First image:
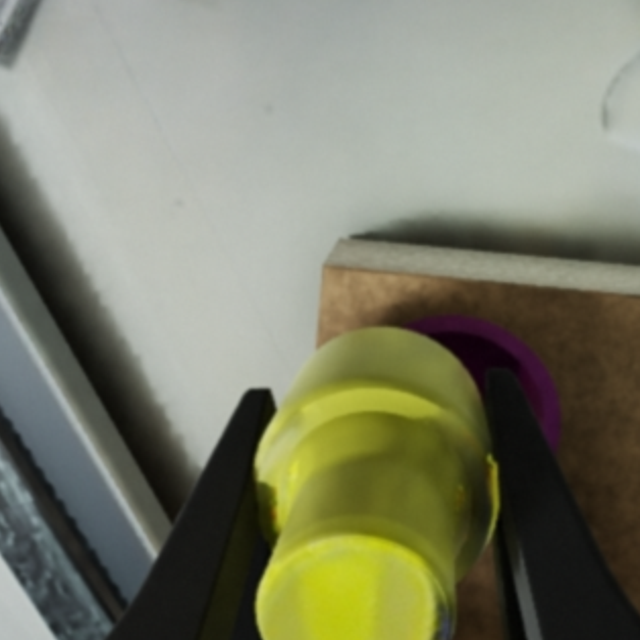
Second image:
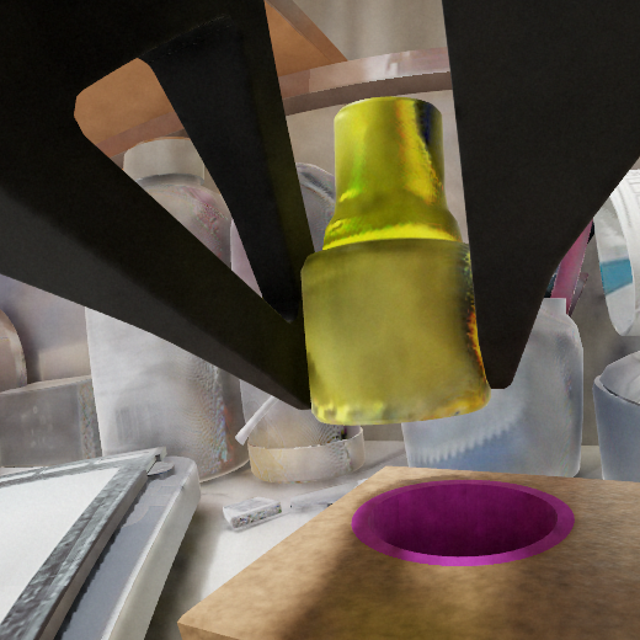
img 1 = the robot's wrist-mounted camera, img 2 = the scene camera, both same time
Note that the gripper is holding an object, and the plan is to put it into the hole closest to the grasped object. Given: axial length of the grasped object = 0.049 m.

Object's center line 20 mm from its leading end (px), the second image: (393, 282)
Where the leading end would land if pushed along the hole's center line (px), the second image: (406, 500)
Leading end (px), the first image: (384, 426)
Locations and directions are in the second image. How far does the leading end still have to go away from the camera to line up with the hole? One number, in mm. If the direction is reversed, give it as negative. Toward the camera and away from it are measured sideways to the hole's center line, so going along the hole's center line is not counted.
-7.2
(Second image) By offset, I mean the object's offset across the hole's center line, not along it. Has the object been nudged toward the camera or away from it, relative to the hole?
Away from it
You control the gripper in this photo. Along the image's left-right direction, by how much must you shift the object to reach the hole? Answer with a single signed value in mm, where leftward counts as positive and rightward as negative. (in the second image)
-8.7 mm
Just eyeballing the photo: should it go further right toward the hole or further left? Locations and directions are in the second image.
It should go further right.
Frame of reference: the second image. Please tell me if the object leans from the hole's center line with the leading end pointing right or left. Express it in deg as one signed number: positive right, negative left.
+1
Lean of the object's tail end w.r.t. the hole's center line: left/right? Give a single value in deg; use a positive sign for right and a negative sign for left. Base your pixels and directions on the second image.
-1
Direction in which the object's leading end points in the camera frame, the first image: [0.06, -0.08, 0.99]
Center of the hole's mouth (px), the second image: (461, 514)
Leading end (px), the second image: (401, 409)
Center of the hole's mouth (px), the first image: (451, 423)
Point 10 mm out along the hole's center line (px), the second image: (460, 450)
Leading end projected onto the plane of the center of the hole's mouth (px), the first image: (387, 392)
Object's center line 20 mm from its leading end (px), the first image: (376, 484)
